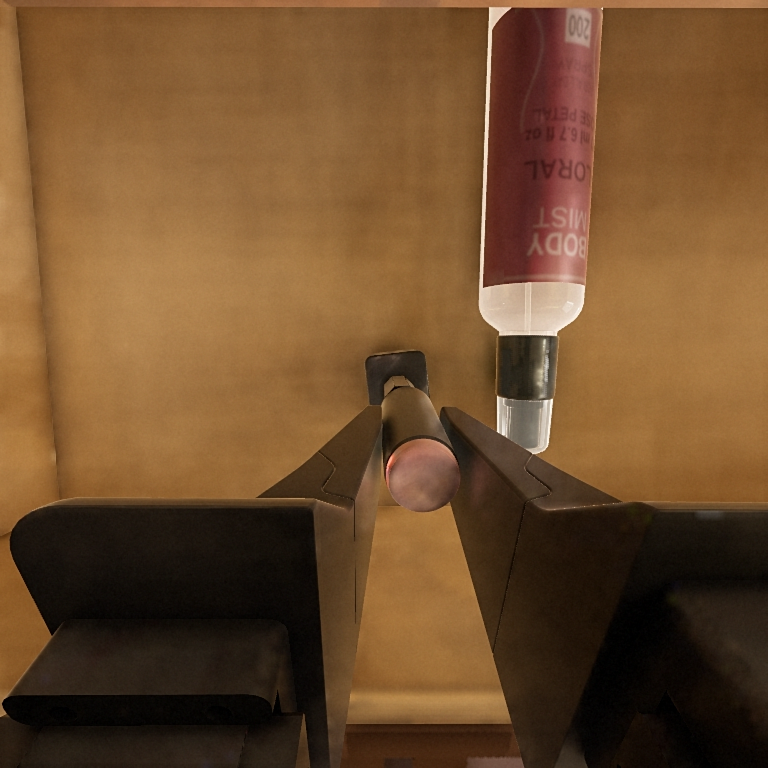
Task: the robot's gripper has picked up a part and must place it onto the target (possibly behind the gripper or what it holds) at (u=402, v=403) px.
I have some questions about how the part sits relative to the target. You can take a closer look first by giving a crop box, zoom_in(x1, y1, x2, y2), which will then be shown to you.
zoom_in(350, 350, 480, 480)
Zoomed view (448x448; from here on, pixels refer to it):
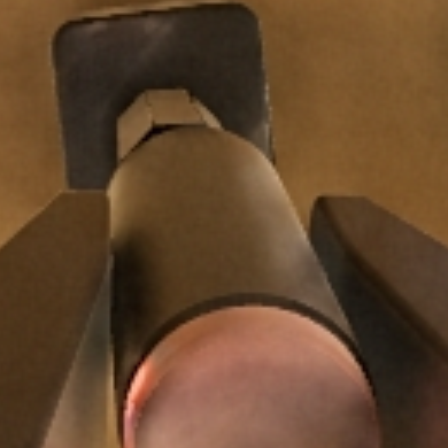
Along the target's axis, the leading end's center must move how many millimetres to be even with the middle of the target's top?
Unclear when looking along the axis: about 0 to 11 mm. A side view would help.
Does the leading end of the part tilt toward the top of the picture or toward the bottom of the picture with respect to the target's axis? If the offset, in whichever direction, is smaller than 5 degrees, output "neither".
up
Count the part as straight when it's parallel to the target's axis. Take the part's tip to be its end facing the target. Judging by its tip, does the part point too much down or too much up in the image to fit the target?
up
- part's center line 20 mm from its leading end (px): [214, 290]
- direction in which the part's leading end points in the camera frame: [-0.02, -0.22, 0.97]
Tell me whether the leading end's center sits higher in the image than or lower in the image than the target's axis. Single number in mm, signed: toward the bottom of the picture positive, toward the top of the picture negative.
2.1
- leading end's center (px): [195, 215]
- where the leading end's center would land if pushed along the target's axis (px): [192, 206]
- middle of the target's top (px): [181, 185]
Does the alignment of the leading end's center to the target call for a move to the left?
yes
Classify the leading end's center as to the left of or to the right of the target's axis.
right
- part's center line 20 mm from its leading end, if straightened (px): [210, 260]
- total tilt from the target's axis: 7 degrees
